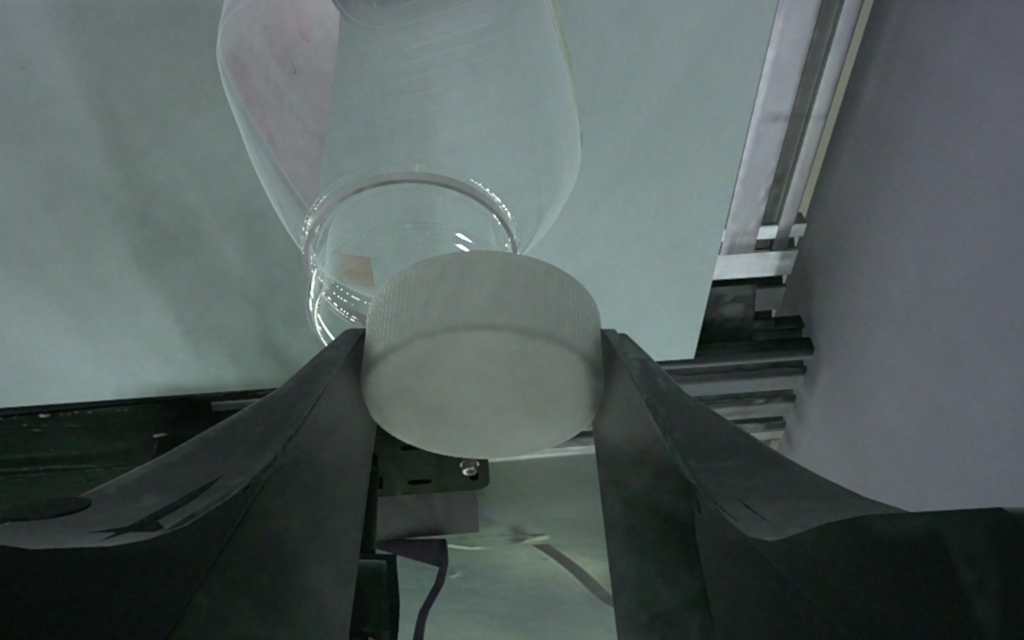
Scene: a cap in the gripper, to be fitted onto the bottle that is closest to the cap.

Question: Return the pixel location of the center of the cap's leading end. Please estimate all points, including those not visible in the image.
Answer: (484, 329)
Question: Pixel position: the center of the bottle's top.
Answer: (412, 320)
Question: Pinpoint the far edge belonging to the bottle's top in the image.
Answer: (417, 382)
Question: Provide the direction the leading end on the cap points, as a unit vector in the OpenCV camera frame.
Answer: [0.00, -0.78, 0.62]
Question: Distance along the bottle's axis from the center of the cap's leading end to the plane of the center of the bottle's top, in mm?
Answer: 4.8 mm
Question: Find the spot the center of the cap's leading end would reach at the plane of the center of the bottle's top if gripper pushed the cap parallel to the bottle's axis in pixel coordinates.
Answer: (482, 310)
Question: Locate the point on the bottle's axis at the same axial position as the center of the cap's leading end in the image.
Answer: (412, 339)
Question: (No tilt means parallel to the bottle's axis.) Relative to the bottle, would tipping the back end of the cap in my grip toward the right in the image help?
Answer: Yes
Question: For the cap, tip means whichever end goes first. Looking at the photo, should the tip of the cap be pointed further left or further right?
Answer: It should be pointed further left.
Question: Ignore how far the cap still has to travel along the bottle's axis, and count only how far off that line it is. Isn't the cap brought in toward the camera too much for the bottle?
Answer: Yes
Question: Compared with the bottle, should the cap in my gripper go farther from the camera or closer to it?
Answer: It should go farther from the camera.
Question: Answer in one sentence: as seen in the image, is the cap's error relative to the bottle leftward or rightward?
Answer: Its error is rightward.
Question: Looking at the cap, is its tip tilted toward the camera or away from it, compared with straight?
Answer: toward
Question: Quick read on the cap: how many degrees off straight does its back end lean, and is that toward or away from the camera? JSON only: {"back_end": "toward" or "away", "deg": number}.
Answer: {"back_end": "away", "deg": 5}
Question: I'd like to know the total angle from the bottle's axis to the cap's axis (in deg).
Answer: 6
